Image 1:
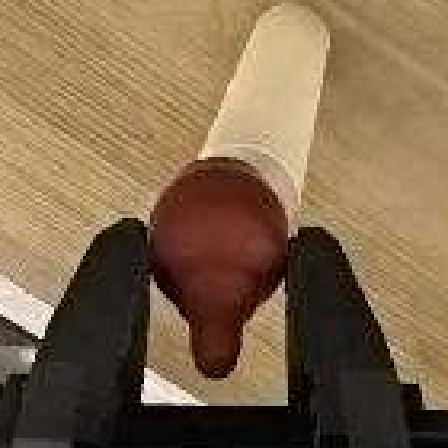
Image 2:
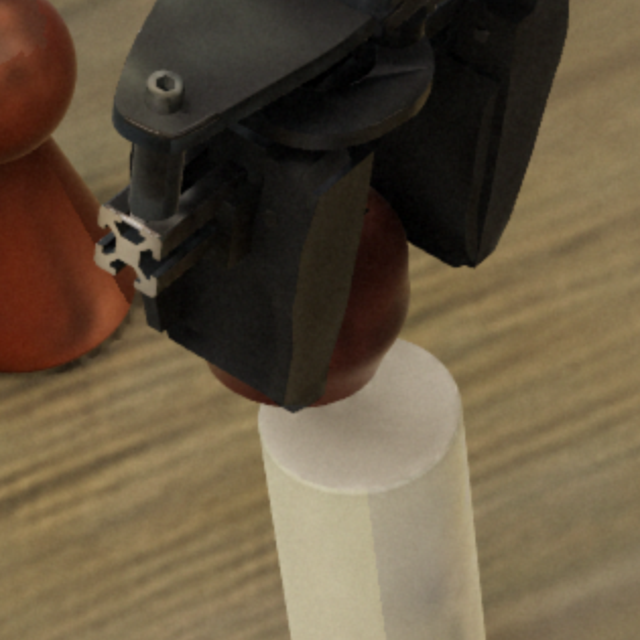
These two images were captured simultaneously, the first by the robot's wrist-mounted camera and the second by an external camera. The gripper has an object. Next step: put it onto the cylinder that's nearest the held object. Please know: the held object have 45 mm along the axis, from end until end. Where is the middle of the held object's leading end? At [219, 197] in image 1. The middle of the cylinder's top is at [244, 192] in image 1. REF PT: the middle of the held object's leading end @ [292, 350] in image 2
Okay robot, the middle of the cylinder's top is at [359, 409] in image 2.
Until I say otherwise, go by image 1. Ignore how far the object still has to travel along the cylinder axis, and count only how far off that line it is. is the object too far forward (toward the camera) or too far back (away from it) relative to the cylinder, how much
too far forward, 7 mm

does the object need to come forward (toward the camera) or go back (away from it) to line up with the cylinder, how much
back, 7 mm

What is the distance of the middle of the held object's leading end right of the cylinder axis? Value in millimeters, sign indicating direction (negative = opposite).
-6

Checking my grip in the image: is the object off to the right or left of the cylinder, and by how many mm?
Left, 6 mm
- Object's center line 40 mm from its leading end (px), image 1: [215, 344]
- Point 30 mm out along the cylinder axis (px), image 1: [217, 281]
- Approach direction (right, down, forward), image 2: [0.09, 0.64, 0.76]
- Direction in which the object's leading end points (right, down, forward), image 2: [-0.04, 0.77, 0.64]
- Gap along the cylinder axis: 12 mm
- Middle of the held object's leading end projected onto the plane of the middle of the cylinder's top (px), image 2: [300, 404]
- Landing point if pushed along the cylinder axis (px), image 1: [230, 166]

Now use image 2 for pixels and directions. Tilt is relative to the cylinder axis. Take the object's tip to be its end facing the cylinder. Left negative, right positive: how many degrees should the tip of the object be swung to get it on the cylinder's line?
8°

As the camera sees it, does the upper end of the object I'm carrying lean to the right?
Yes

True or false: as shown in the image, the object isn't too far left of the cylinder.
False

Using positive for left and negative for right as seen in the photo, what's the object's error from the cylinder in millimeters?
+8 mm
